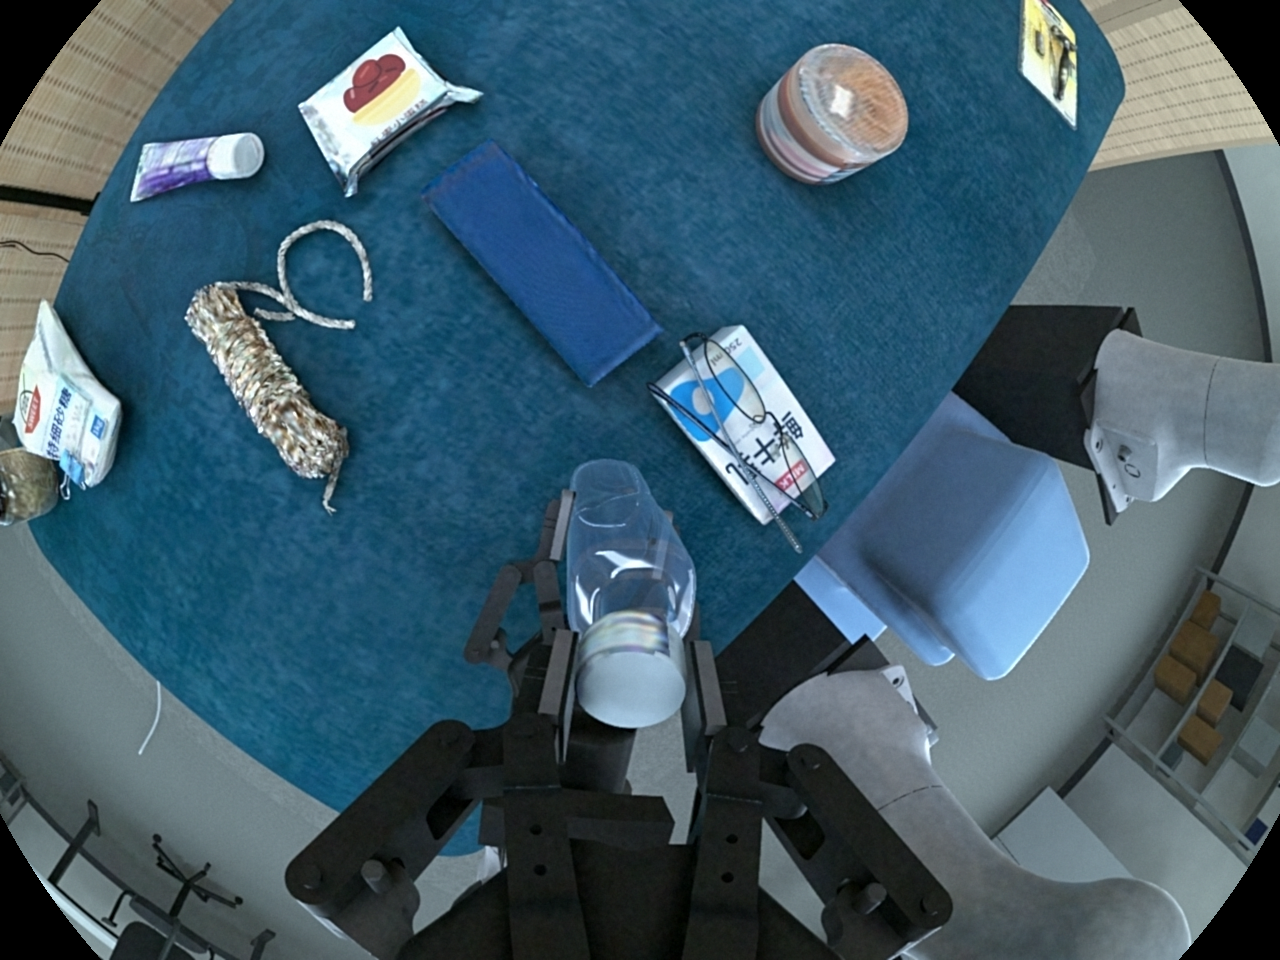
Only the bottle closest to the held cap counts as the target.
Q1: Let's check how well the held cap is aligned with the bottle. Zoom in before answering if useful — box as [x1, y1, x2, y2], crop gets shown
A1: [540, 550, 740, 750]
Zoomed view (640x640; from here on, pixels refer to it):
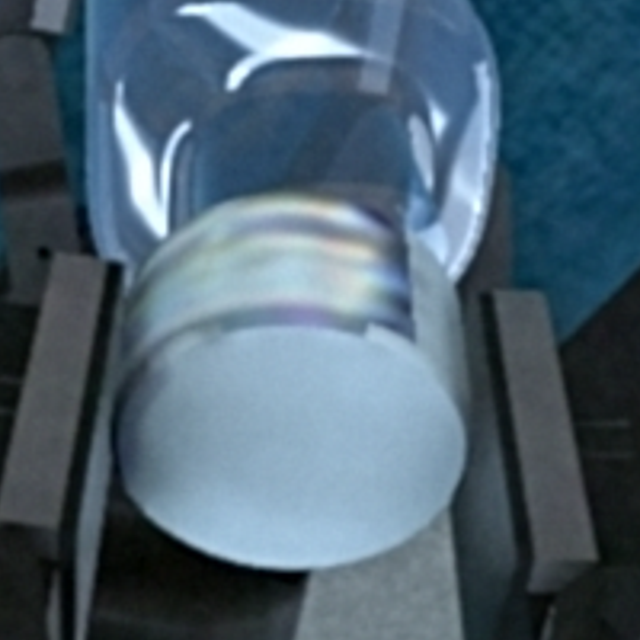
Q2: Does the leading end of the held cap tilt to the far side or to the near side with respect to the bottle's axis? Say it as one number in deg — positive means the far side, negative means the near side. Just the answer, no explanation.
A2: -5
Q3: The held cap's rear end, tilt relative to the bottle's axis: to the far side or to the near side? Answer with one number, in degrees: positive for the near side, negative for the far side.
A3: -5
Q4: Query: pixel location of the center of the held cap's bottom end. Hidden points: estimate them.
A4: [292, 328]
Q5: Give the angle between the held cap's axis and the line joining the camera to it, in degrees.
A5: 42 degrees
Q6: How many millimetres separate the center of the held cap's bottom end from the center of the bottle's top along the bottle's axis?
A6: 5.6 mm
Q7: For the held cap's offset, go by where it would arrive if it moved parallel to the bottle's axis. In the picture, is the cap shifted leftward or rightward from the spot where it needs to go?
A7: It's shifted leftward.
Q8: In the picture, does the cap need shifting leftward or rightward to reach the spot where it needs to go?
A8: It needs shifting rightward.
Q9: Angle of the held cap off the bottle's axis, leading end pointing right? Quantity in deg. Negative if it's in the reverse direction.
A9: 8
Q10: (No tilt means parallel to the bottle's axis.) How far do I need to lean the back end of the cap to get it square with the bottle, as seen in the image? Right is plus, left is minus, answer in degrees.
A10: 8°
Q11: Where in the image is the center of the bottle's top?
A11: [327, 293]
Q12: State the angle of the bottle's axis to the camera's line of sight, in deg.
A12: 35 degrees
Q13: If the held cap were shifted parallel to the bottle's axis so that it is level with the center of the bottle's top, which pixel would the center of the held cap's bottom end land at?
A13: [286, 297]
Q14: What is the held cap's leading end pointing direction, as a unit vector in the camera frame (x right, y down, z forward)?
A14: [-0.01, -0.37, 0.93]
